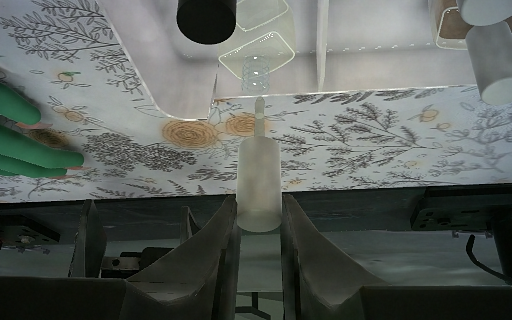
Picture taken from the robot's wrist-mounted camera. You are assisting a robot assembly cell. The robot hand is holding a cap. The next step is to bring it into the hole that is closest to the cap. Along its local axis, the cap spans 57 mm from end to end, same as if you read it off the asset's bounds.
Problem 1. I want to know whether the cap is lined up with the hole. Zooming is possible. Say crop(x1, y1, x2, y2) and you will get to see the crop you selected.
crop(190, 70, 300, 180)
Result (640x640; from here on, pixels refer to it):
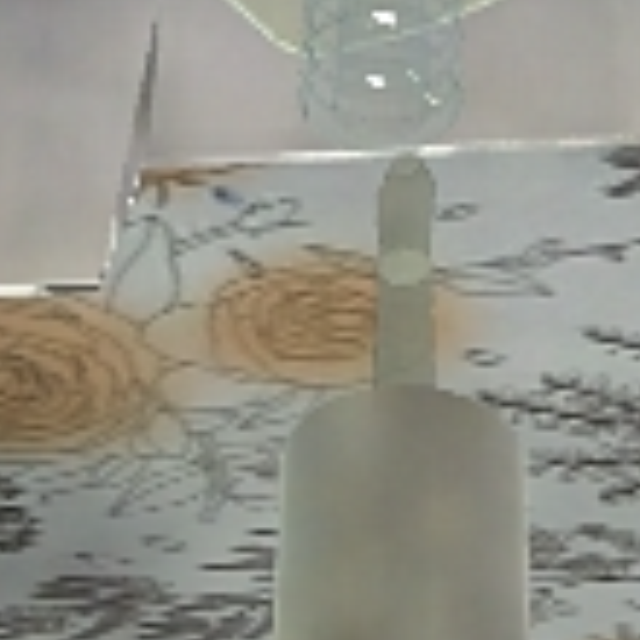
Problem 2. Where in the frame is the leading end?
(405, 163)
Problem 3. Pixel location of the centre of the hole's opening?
(380, 111)
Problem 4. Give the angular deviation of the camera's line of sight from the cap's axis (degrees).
44
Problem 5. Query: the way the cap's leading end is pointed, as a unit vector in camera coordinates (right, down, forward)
[0.01, -0.79, 0.61]
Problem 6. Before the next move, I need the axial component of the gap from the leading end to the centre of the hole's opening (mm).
3
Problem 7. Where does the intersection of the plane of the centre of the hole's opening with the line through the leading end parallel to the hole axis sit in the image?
(406, 130)
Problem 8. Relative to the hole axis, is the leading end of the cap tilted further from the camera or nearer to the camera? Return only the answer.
Further
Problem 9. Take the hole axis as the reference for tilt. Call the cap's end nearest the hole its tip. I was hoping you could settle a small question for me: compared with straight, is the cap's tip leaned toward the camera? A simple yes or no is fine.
No
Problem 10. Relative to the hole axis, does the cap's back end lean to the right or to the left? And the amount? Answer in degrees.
0°
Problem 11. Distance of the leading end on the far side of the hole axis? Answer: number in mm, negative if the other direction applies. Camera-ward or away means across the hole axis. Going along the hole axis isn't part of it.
2
